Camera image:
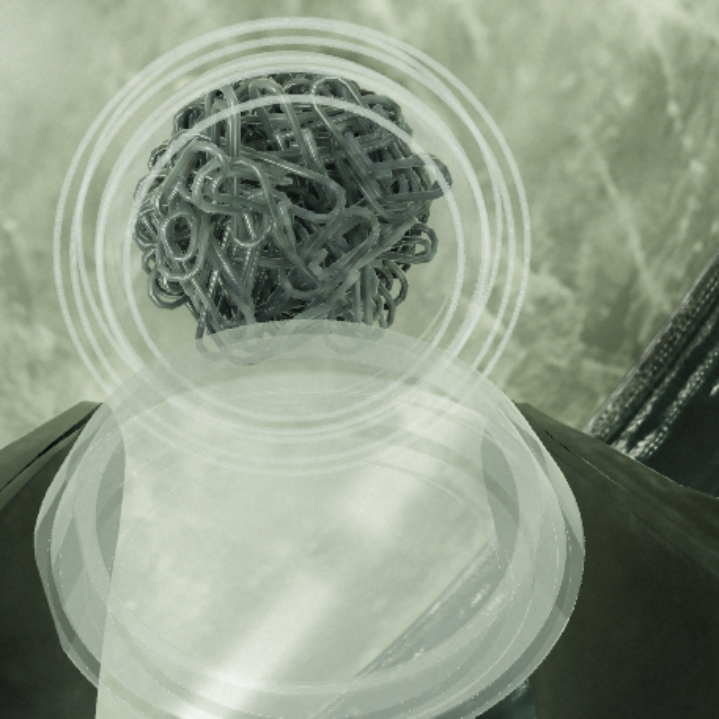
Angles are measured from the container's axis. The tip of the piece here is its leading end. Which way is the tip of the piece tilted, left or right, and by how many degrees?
Right, 3 degrees

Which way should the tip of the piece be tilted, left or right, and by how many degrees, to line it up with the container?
Left, 3 degrees

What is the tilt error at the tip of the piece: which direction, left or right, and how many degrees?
Right, 3°

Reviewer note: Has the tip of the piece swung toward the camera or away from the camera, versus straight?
The tip has swung 4° away from the camera.

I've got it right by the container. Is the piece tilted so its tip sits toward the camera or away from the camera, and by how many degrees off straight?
Tip away from the camera, 4°

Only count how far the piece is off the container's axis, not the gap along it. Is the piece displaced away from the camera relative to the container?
Yes

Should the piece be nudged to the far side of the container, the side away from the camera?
No

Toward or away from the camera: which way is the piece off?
Away from the camera
